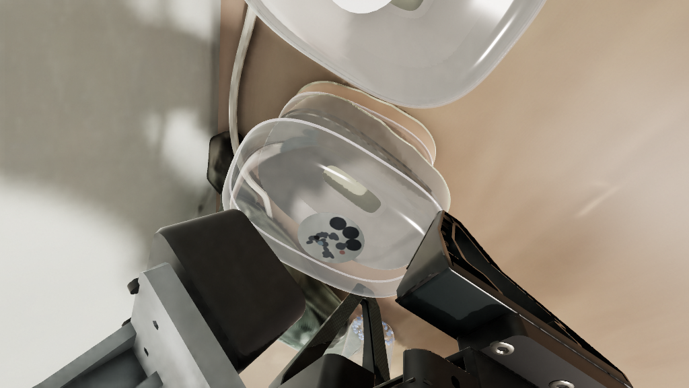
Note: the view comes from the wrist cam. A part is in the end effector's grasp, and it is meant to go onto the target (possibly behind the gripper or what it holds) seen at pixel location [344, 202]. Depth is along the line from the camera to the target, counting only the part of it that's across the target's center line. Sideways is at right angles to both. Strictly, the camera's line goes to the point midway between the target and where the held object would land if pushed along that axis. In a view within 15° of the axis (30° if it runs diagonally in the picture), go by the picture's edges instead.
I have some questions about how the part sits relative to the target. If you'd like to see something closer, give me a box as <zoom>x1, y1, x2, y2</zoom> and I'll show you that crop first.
<zoom>180, 60, 500, 380</zoom>
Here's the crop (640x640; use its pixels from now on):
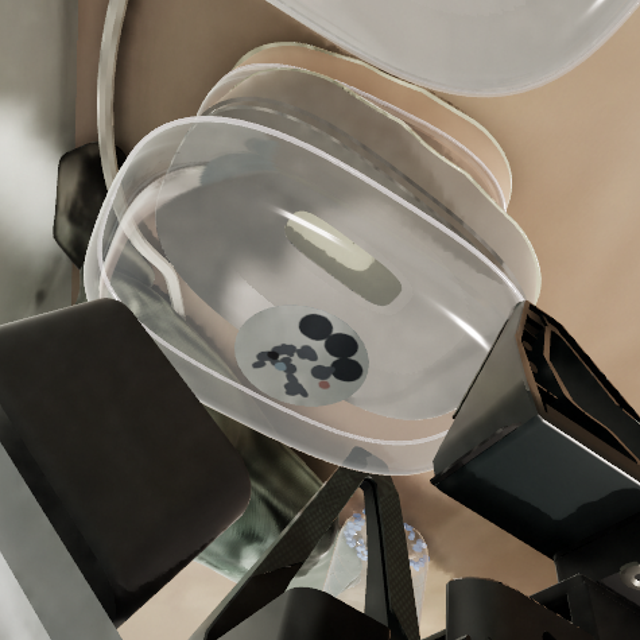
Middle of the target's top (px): [328, 285]
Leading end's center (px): [313, 310]
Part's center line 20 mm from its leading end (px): [302, 353]
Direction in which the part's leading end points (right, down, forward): [0.14, -0.55, 0.83]
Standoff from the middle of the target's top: 17 mm
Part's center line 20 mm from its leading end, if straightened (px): [291, 351]
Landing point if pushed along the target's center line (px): [329, 281]
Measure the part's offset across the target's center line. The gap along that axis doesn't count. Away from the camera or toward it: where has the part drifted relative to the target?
Toward it
